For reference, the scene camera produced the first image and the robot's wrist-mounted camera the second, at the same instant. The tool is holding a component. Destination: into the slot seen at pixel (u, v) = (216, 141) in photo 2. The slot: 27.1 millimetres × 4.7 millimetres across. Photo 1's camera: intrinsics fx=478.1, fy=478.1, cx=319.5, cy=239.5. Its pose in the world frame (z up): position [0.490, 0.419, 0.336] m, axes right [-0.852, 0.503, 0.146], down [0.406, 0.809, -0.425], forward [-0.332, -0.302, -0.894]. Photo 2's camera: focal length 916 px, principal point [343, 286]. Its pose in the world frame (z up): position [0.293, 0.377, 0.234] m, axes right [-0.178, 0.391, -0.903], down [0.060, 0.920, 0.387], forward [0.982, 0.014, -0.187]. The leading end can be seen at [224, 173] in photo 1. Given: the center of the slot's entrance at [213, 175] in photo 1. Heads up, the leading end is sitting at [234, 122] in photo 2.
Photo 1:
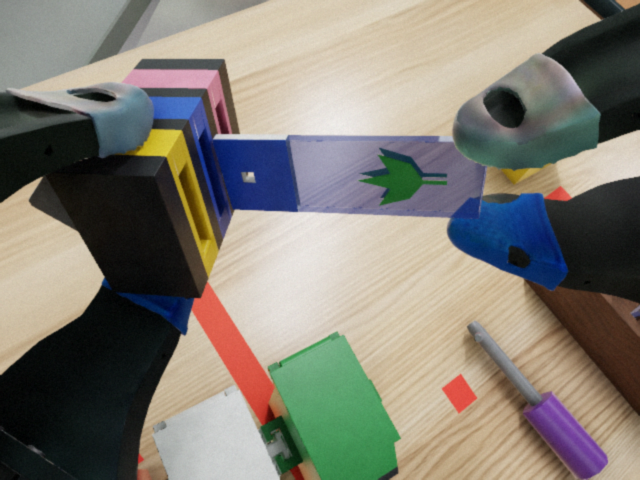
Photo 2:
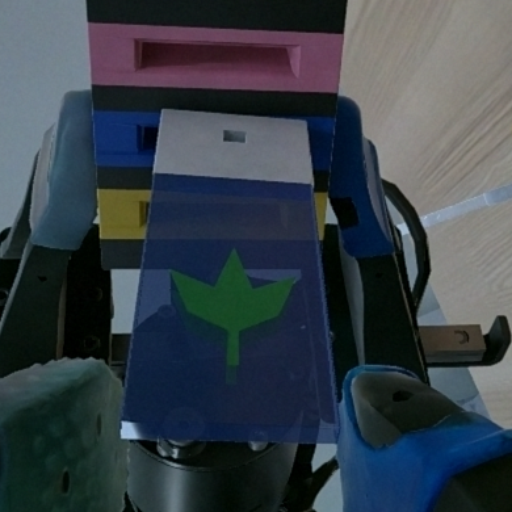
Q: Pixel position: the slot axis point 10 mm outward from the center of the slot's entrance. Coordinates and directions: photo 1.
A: [246, 176]
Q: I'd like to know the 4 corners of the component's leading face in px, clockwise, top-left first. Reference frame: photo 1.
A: [215, 133], [235, 203], [232, 210], [211, 139]
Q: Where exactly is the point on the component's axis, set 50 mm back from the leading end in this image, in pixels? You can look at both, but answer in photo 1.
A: [388, 177]
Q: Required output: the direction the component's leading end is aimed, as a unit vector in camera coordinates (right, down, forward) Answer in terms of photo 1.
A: [-0.98, -0.05, 0.21]
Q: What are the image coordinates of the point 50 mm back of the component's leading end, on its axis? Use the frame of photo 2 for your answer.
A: [232, 295]
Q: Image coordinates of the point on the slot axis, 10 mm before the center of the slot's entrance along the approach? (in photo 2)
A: [218, 166]
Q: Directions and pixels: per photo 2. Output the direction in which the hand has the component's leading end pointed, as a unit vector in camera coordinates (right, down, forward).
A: [-0.09, -0.62, 0.78]
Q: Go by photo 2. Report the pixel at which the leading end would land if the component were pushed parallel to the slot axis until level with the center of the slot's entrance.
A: [234, 118]
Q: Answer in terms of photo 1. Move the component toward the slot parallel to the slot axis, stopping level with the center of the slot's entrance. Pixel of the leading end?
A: [219, 173]
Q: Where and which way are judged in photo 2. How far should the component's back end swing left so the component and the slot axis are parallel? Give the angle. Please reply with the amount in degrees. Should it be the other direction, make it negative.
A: -3
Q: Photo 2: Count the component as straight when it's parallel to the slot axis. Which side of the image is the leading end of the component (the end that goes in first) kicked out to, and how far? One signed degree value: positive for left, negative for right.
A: -3°
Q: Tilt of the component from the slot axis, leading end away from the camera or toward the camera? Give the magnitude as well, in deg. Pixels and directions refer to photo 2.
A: Toward, 3°
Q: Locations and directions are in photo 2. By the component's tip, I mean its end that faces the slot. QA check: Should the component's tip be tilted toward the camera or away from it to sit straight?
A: The tip should be tilted 3° away from the camera.
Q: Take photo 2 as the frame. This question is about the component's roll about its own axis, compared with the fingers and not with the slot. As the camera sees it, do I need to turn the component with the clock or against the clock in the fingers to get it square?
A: against
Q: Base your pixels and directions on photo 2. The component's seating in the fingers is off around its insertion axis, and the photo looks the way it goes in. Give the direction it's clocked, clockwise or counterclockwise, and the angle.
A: clockwise, 7°
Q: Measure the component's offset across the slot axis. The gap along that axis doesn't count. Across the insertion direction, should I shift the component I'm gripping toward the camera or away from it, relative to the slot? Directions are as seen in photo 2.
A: I should shift it away from the camera.
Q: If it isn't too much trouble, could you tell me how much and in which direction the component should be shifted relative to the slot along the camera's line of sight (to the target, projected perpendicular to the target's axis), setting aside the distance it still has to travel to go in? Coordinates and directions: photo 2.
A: 4 mm away from the camera
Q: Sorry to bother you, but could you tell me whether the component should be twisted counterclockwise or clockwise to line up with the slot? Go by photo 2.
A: Counterclockwise
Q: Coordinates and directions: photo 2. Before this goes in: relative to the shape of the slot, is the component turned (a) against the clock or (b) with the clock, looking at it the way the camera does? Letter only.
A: b
